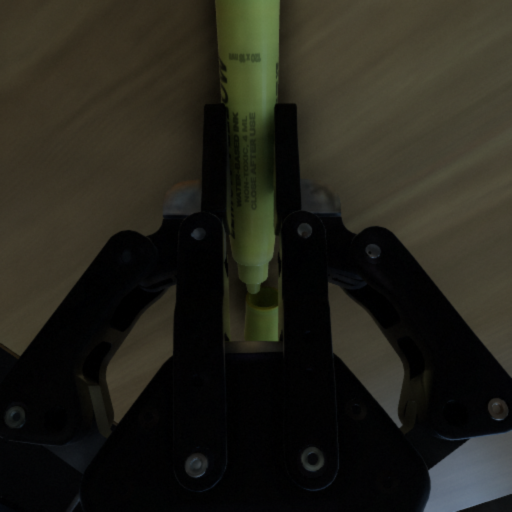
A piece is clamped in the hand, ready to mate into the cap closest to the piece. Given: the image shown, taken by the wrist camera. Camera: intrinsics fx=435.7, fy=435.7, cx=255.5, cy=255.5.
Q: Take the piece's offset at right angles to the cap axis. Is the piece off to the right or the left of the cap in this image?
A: The left
